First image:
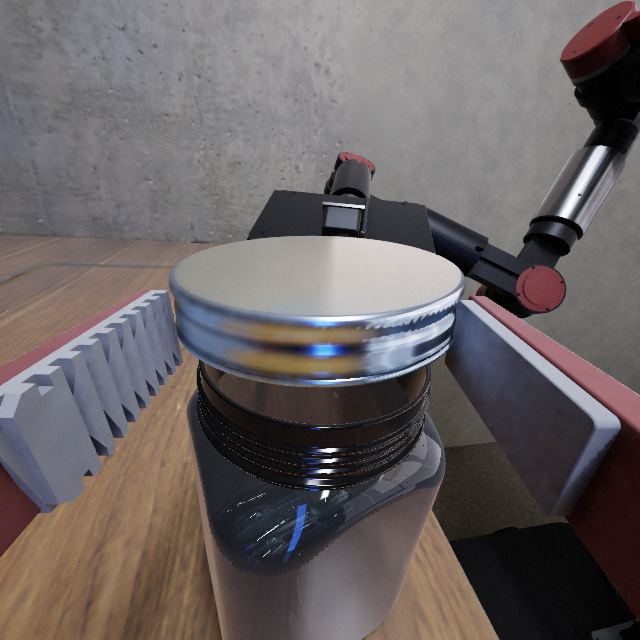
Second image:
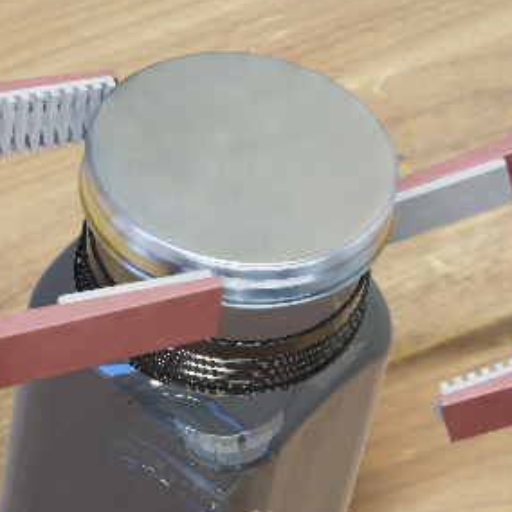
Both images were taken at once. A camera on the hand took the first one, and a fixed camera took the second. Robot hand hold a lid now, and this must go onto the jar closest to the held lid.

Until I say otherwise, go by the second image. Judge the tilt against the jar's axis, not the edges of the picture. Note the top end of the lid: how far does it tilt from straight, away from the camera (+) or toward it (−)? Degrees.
3°
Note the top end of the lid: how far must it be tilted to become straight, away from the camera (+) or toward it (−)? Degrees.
-3°
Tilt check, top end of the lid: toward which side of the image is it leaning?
Left
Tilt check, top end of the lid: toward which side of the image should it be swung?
Right
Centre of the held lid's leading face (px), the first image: [317, 308]
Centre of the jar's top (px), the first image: [316, 344]
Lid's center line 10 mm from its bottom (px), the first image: [318, 278]
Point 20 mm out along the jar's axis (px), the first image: [321, 289]
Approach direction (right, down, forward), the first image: [-0.08, 0.90, 0.43]
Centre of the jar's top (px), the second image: [230, 234]
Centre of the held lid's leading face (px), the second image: [234, 198]
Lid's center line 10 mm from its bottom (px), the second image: [238, 170]
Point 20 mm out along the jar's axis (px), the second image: [241, 184]
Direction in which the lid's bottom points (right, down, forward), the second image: [-0.14, 0.70, 0.70]
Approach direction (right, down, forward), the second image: [-0.17, 0.65, 0.74]
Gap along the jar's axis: 14 mm
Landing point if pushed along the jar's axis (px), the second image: [226, 233]
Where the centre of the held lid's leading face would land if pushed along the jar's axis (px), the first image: [314, 345]
